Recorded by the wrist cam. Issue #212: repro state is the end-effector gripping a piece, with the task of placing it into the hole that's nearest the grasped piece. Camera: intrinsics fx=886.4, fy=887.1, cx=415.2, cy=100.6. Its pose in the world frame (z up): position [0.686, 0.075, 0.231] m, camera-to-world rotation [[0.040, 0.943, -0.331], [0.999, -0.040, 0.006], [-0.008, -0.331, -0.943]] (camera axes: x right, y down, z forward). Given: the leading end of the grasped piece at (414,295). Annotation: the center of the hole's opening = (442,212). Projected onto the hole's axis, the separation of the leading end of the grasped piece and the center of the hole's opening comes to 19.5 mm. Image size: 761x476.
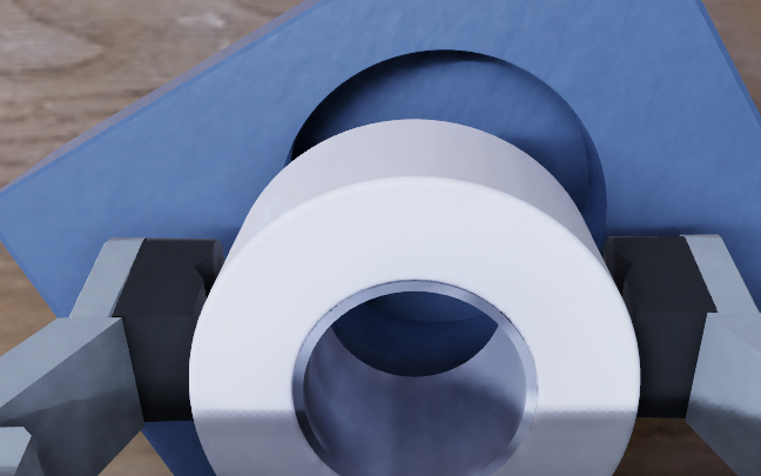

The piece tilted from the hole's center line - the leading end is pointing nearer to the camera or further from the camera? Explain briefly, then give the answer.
If it were straight, the piece would be seen about 25° from end-on
It's seen about 27° from end-on
Its rear end leans 27 - 25 = 2° further from the camera, so its leading end points nearer to the camera
=> Nearer

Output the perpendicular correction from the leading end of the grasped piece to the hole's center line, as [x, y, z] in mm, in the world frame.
[-4.6, 5.1, 2.9]

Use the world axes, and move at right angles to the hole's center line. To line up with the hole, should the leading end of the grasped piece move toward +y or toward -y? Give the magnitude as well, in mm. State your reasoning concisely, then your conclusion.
Move to the right ≈ 5.3 mm, along [-0.03, 1.00, 0.02]
Move further from the camera ≈ -5.2 mm, along [0.85, 0.04, -0.53]
y: 5.3 × 1.0 + -5.2 × 0.04 = 5.1 mm
=> 5.1 mm +y

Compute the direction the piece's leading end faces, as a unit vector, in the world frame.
[-0.56, 0.01, -0.83]

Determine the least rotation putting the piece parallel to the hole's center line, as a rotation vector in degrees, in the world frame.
[-1, -2, 0]

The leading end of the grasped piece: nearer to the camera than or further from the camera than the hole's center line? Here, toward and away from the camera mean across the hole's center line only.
Further

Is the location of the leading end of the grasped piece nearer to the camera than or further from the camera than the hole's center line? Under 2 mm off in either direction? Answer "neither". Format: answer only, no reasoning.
Further

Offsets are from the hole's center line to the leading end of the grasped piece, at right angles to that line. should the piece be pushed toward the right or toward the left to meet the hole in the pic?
toward the right
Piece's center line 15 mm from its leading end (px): (414,349)
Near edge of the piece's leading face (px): (399,118)
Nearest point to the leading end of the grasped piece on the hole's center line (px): (448,258)
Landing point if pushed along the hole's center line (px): (412,244)
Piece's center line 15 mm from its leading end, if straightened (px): (416,346)
